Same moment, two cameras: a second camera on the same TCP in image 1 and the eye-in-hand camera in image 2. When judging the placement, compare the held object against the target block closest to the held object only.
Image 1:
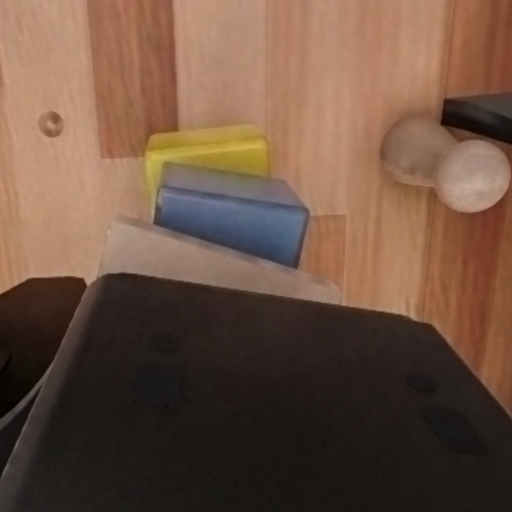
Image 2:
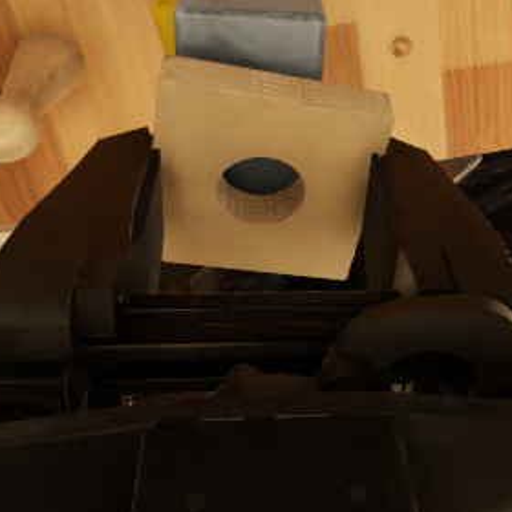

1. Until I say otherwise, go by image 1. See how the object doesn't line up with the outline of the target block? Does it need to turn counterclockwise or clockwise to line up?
counterclockwise

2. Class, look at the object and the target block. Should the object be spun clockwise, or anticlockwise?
anticlockwise

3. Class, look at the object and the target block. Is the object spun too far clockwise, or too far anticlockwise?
clockwise

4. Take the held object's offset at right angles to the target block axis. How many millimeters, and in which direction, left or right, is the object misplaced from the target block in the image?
3 mm, left

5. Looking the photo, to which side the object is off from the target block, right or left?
Left

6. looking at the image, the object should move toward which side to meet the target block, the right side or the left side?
the right side

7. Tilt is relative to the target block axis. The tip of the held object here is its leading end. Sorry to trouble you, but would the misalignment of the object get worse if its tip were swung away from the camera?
Yes

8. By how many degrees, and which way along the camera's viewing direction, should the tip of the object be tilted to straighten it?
7° toward the camera

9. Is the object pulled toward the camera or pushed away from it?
pulled

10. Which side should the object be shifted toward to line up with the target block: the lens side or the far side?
the far side

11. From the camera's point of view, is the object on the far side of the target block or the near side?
The near side
